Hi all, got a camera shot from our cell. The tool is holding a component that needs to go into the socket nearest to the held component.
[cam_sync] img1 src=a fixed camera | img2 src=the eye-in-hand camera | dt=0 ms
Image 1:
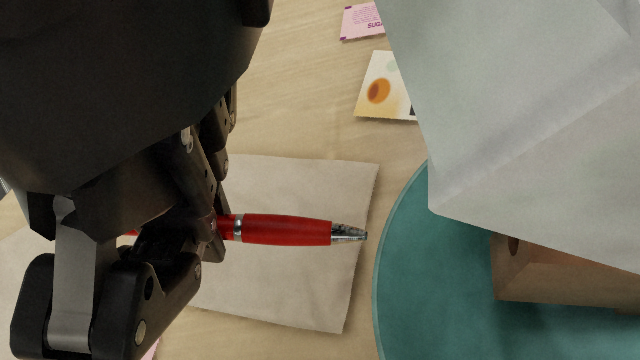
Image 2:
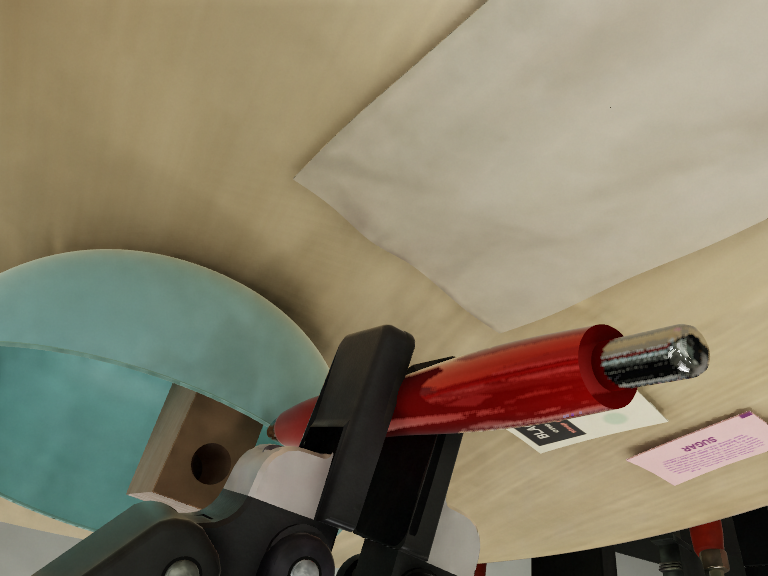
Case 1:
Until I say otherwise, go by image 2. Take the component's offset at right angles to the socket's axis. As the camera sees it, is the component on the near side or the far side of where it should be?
the far side
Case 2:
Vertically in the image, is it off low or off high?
High
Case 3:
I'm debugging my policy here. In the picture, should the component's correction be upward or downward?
Downward
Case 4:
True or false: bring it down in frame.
True
